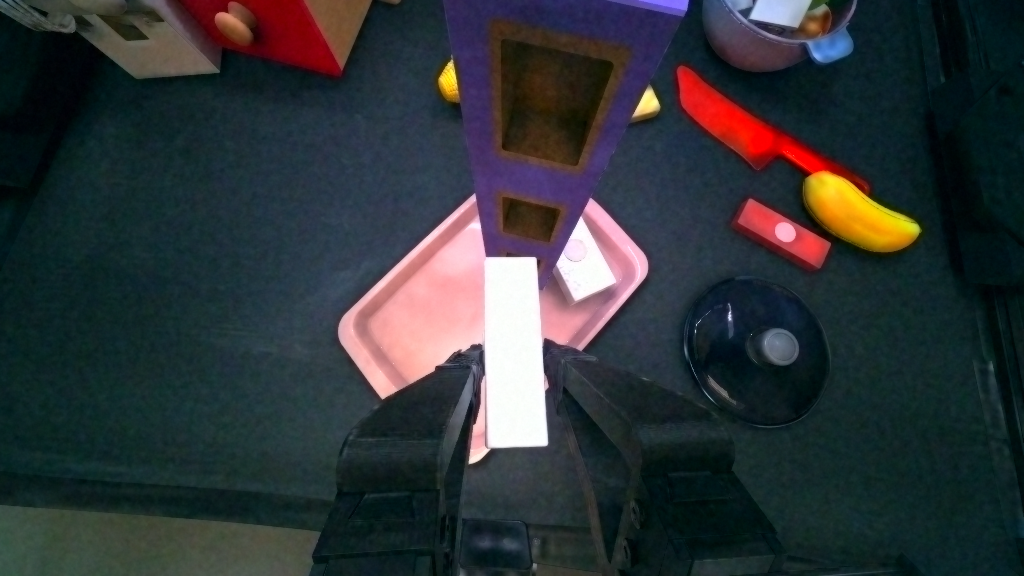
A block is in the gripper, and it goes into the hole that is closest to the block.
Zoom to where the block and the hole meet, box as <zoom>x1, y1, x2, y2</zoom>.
<zoom>270, 70, 700, 500</zoom>
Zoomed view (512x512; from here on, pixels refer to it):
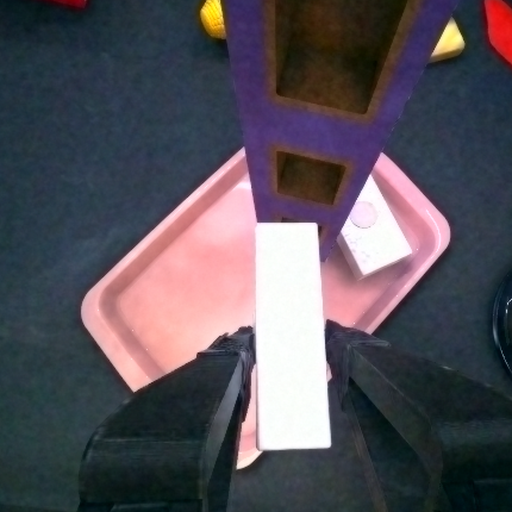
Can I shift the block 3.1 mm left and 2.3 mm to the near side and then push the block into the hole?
Not yet. That move goes the wrong way. Tilt the block's rear end 15° left and 9° to the far side, pivoting on its leading end. Shift the block 3.1 mm right and 2.3 mm to the near side. Then slide it straight in.
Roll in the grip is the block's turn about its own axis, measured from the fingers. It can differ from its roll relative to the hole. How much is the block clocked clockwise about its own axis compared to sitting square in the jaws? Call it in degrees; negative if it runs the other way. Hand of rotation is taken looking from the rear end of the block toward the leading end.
-1
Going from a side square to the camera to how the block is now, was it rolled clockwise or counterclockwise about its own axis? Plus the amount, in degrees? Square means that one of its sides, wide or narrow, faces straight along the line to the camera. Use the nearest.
3° clockwise
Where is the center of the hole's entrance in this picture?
[307, 181]
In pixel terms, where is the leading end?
[284, 242]
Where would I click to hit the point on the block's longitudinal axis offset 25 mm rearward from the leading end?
[286, 306]
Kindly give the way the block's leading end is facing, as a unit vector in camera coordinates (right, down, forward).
[-0.03, -0.94, 0.35]
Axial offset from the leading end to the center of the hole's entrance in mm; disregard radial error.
25.6 mm
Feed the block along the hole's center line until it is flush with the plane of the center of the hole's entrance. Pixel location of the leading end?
[299, 181]
